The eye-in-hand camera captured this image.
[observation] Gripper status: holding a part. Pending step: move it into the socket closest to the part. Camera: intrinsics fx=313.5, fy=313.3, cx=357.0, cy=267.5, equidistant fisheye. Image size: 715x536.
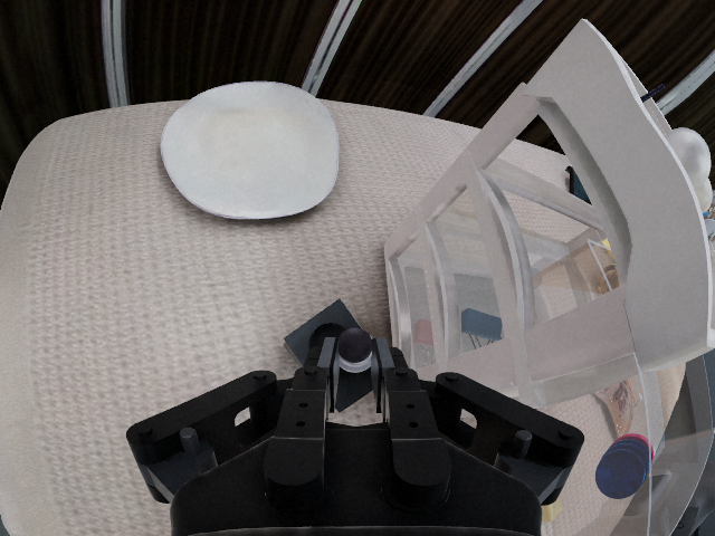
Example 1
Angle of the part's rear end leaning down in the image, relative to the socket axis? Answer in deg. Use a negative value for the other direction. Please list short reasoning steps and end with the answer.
Leading end at [355, 351]
10 mm back along its center line: [355, 348]
If it were straight, that would be at [355, 354]
The difference has a component of 6.6 px up in the image
At about 1.93 px/mm, that's 6.6 / 1.93 = 3.4 mm
Its rear end leans asin(3.4 / 10) = 20° that way, so its leading end points down in the image
Final answer: -20

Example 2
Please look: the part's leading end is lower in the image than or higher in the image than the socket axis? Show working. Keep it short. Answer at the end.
Leading end at [355, 351], socket at [330, 345]
Gap along the axis ≈ 10.0 mm
Pushed straight in, it lands at [355, 349]
Its miss has a component of 3.5 px down in the image
Scale that way ≈ 1.73 px/mm
Offset = 3.5 / 1.73 = 2.0 mm
Final answer: lower
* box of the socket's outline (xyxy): [308, 323, 353, 367]
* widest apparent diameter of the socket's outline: 45 px
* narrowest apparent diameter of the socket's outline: 44 px
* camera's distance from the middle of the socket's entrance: 18.0 cm
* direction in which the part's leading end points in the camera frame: [-0.02, 0.45, 0.89]
